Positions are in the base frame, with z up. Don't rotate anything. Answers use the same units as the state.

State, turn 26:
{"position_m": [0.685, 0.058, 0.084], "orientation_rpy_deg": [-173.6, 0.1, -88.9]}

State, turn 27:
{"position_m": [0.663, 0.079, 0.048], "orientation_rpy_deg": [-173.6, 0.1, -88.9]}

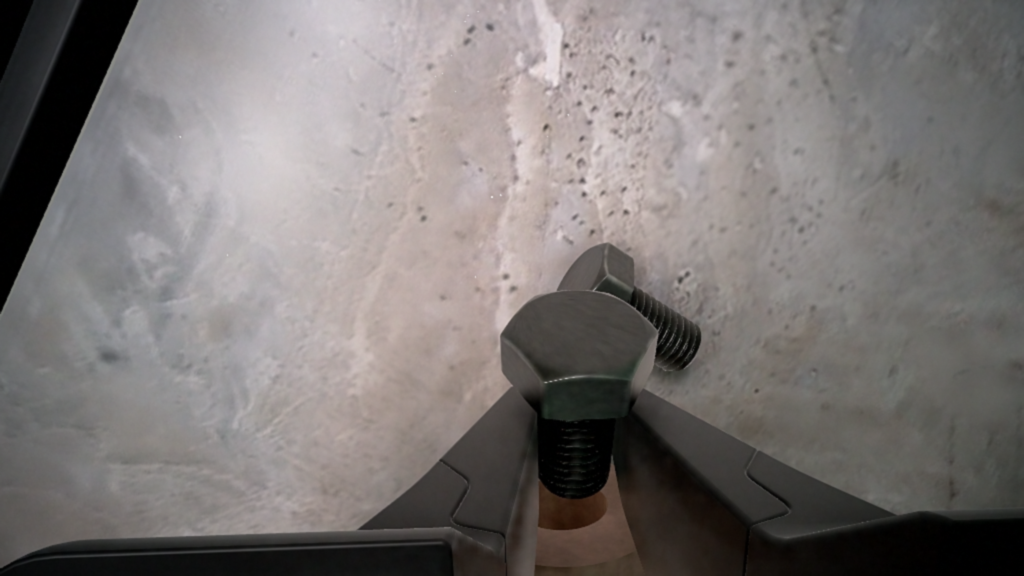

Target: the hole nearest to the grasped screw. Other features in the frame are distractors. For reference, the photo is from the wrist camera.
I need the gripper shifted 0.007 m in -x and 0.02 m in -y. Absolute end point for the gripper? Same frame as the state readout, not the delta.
[0.656, 0.059, 0.048]
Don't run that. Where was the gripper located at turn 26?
[0.685, 0.058, 0.084]
